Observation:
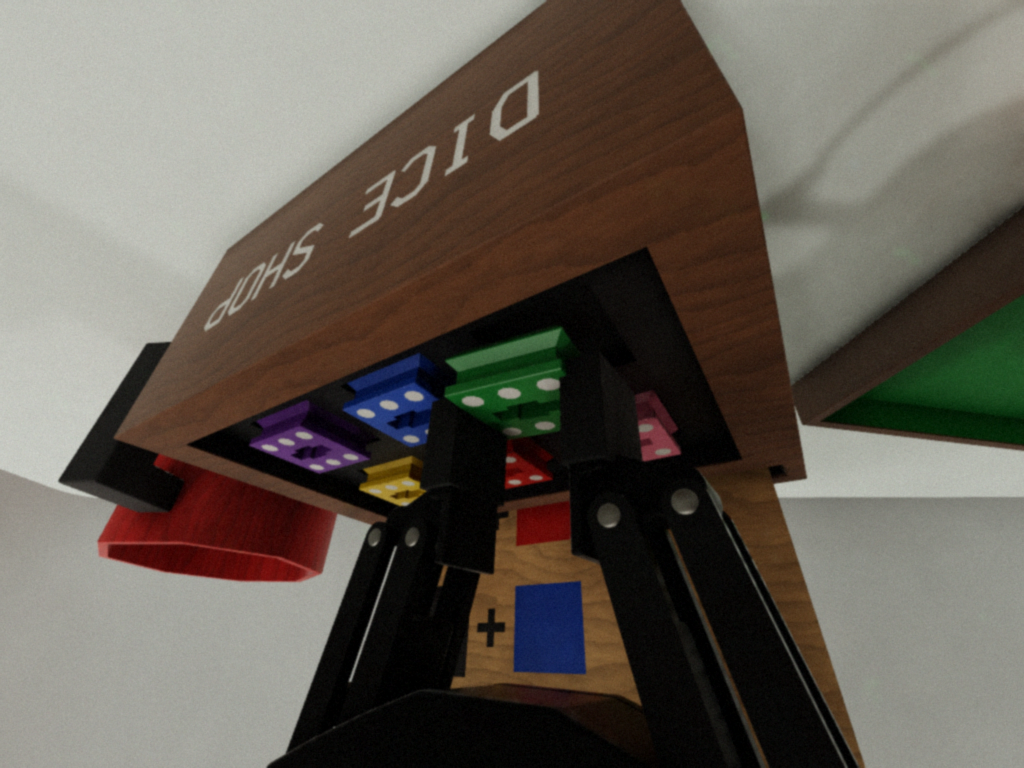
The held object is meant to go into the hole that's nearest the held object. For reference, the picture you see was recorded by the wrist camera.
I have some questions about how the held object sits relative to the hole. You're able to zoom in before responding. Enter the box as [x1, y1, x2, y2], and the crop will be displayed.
[290, 150, 720, 580]
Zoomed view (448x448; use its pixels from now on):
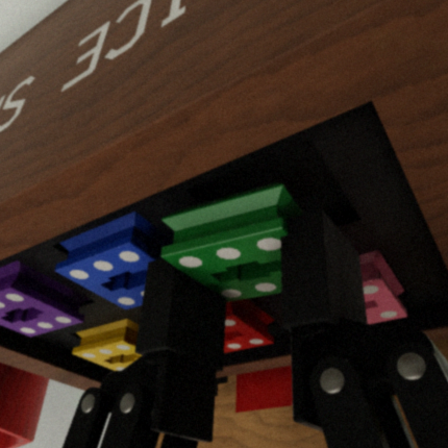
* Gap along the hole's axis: 4.8 mm
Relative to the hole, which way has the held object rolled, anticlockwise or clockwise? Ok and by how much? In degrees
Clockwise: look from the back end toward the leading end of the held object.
4° clockwise
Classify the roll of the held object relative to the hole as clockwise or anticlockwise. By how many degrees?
4° clockwise
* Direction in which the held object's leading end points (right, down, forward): [0.04, -0.87, 0.49]
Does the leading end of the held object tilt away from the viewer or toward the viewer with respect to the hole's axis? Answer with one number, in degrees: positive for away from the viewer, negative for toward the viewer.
-4
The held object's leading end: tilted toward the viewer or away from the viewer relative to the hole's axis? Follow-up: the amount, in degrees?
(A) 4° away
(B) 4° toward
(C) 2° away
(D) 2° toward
B
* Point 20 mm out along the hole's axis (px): (279, 287)
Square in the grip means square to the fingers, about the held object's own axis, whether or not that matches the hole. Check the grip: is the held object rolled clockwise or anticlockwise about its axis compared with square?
Clockwise
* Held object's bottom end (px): (249, 224)
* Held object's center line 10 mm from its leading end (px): (248, 267)
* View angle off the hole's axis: 51°
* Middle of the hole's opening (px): (276, 205)
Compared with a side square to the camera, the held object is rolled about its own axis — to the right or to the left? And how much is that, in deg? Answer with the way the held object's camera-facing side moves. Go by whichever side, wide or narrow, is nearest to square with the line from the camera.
27° left
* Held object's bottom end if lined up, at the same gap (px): (277, 223)
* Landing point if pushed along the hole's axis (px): (249, 206)
